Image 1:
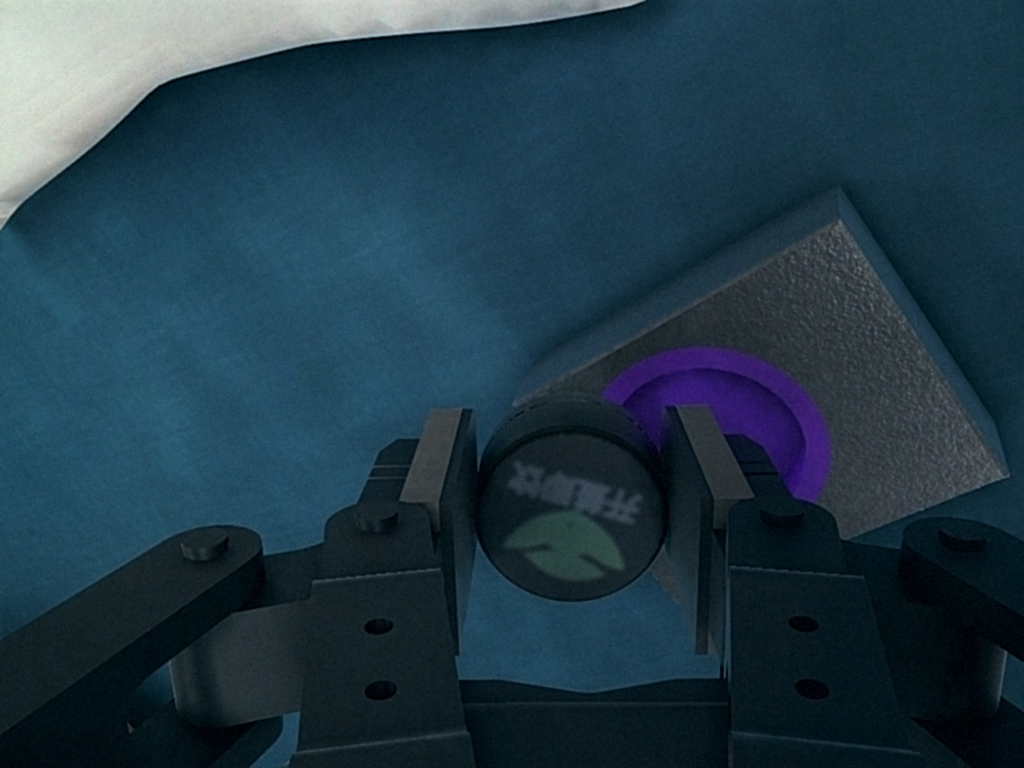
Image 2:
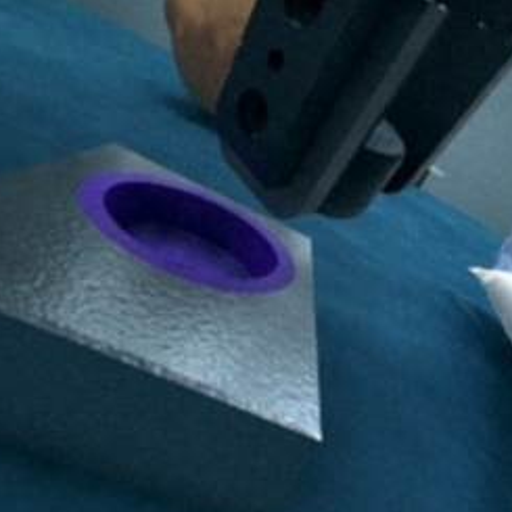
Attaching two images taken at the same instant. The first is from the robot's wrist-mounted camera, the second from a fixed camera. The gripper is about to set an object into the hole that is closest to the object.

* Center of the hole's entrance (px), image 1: (705, 452)
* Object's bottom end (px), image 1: (570, 477)
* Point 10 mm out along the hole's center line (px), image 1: (700, 486)
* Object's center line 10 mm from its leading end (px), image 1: (570, 504)
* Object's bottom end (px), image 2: (307, 170)
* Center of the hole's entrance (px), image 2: (197, 225)
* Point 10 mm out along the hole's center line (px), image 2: (218, 179)
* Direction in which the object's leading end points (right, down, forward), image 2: [-0.48, 0.68, 0.56]
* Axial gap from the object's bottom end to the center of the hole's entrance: 16 mm
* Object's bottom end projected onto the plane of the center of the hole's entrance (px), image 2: (274, 235)
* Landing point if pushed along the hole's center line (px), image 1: (589, 423)

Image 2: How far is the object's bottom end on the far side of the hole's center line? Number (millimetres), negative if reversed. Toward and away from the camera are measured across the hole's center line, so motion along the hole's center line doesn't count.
+15

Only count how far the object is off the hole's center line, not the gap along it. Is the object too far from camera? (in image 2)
Yes

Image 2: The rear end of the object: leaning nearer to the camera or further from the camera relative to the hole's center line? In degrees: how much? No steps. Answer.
Nearer, 16 deg

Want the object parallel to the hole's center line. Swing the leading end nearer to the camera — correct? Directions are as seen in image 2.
Yes
